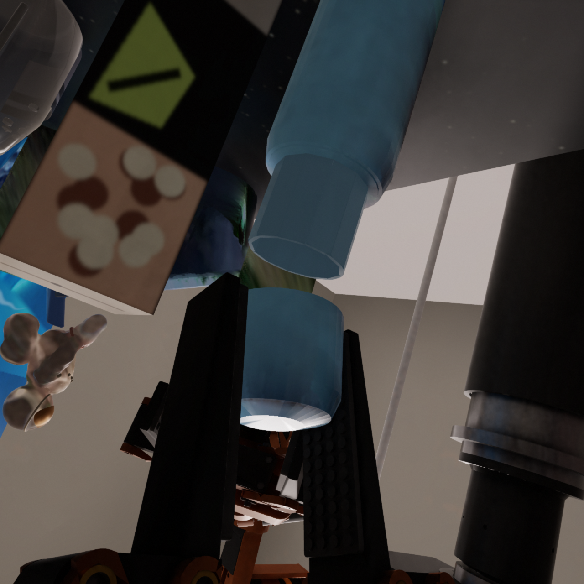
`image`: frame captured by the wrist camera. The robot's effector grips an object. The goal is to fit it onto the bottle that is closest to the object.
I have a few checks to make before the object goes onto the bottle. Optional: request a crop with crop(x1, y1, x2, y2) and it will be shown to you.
crop(150, 180, 440, 470)
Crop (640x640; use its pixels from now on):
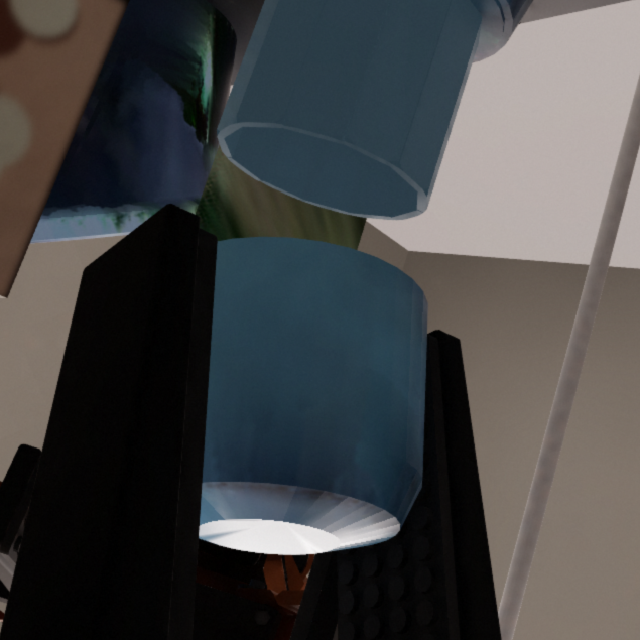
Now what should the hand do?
Tilt the object's rear end 12 deg left and 15 deg farther from the camera, pivoting on its leading end. Shift the object 1.7 mm left and 1.8 mm farther from the camera. Then slide it straight on.
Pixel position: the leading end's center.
x=289, y=304
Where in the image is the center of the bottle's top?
x=321, y=175
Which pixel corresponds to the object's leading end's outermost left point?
x=151, y=285
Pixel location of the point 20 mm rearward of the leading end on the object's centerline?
x=276, y=442
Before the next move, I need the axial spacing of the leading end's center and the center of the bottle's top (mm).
20.2
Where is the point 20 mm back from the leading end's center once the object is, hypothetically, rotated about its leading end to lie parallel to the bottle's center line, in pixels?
x=243, y=442
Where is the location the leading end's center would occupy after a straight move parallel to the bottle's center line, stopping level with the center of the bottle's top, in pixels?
x=333, y=175
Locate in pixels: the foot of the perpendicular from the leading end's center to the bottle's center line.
x=277, y=303
